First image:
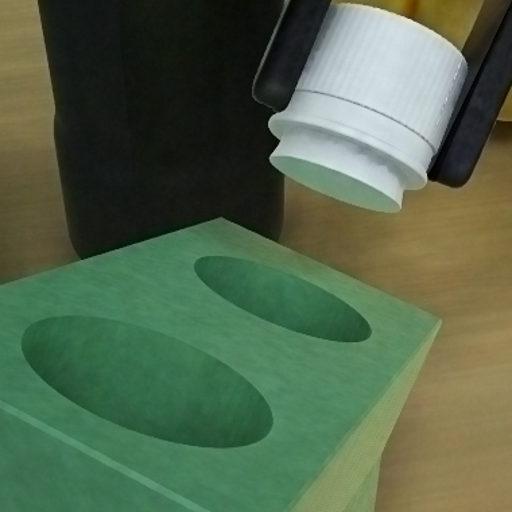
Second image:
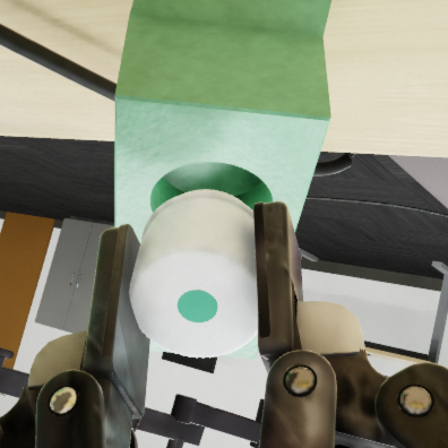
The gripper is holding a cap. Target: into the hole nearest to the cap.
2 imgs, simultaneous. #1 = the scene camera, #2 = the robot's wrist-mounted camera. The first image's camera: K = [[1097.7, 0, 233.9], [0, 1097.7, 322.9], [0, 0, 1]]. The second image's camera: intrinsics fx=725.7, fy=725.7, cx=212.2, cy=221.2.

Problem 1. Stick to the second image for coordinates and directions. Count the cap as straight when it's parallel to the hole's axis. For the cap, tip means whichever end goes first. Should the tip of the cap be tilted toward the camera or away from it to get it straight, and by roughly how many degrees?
Toward the camera, 20°
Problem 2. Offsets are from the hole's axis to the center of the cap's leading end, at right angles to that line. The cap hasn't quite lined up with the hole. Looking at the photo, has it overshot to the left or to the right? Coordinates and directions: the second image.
It has overshot to the left.
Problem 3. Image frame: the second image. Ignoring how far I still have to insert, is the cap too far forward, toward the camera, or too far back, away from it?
It's too far forward.
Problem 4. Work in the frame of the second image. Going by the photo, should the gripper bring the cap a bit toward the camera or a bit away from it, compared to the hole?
A bit away from the camera, 12 mm.
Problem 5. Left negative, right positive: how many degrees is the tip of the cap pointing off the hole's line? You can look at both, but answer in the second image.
3°
